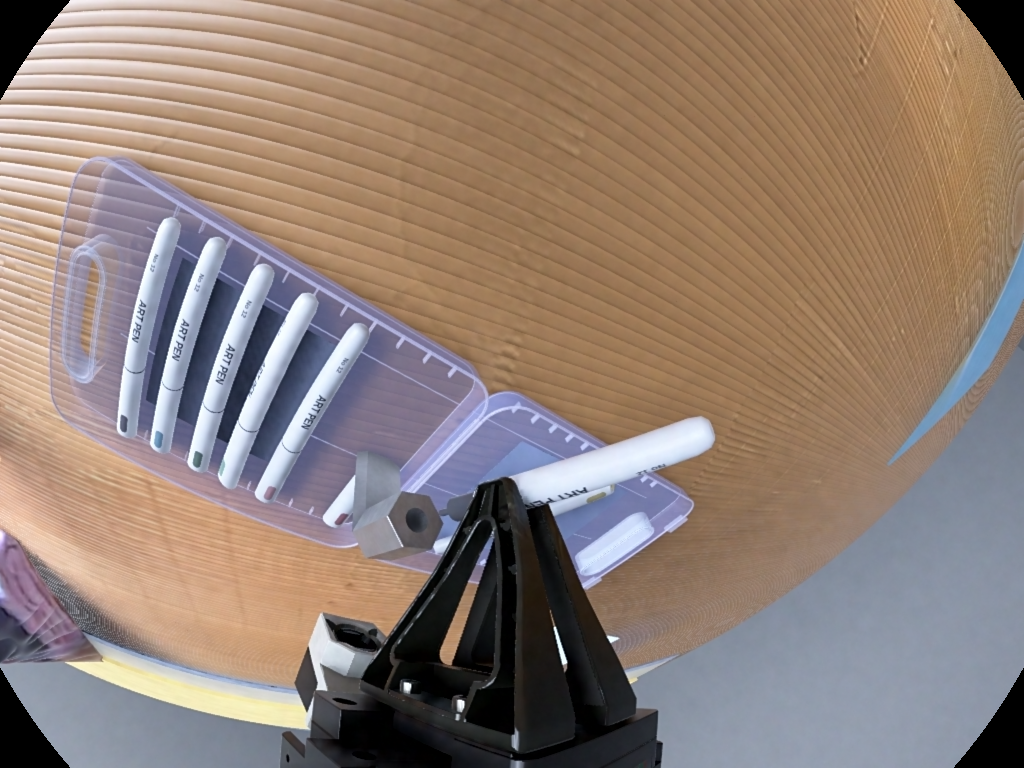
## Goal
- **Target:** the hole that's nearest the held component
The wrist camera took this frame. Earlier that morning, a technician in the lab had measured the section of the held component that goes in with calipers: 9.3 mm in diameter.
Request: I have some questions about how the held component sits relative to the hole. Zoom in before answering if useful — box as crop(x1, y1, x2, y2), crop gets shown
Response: crop(370, 460, 470, 560)
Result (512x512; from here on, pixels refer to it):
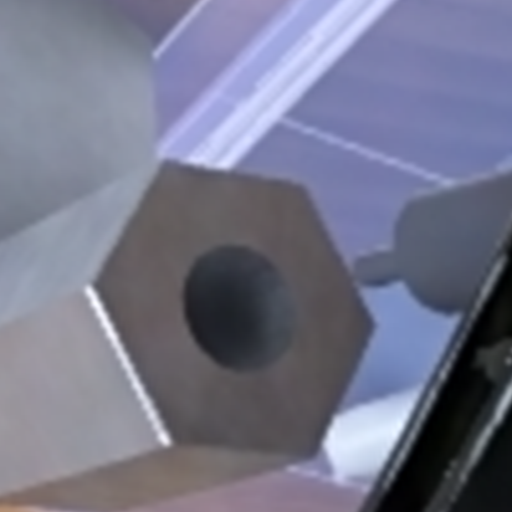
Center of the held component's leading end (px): (356, 273)
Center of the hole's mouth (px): (239, 308)
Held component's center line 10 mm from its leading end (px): (446, 252)
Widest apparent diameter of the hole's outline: 132 px
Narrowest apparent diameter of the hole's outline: 108 px
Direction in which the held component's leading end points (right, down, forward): [-0.76, 0.36, 0.55]
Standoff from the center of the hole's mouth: 0.013 m
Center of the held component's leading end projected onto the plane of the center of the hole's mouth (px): (263, 310)
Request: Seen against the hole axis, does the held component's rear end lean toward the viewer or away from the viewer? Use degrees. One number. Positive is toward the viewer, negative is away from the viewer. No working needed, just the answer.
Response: -3
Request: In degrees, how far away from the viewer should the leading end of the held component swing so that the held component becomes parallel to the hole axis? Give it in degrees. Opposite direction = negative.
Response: 3
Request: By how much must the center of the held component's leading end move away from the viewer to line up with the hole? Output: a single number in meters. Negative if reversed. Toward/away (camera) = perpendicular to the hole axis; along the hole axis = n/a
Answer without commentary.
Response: -0.002
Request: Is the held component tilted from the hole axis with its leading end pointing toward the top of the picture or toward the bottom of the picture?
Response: Up
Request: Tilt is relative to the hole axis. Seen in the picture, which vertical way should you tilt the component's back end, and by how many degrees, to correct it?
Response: Up, 6°
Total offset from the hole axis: 0.002 m
